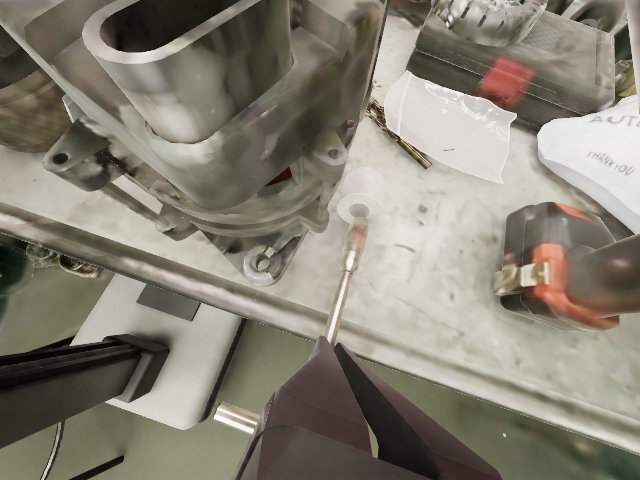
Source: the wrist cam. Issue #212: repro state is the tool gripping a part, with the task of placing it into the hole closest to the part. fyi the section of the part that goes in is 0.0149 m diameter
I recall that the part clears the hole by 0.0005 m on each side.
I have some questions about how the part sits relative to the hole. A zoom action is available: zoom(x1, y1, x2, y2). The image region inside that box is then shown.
zoom(310, 180, 410, 280)
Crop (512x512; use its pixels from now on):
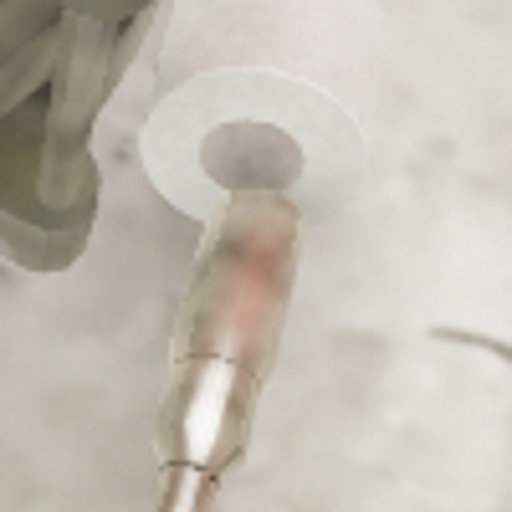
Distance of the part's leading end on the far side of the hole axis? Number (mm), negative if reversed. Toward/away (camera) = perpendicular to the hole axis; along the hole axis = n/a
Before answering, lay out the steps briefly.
Leading end at [259, 219], hole at [250, 159]
Gap along the axis ≈ 6.7 mm
Pushed straight in, it lands at [264, 187]
Its miss has a component of 26.1 px away from the camera
Scale that way ≈ 4.69 px/mm
Offset = 26.1 / 4.69 = 5.6 mm
Final answer: 5.6
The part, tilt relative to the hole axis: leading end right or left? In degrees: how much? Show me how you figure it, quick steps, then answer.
Leading end at [259, 219]
30 mm back along its center line: [215, 380]
If it were straight, that would be at [230, 382]
The difference has a component of 14.6 px left
At about 7.51 px/mm, that's 14.6 / 7.51 = 1.9 mm
Its back end leans asin(1.9 / 30) = 4° that way, so its leading end points right
Final answer: Right, 4 degrees
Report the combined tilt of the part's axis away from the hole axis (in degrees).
4 degrees
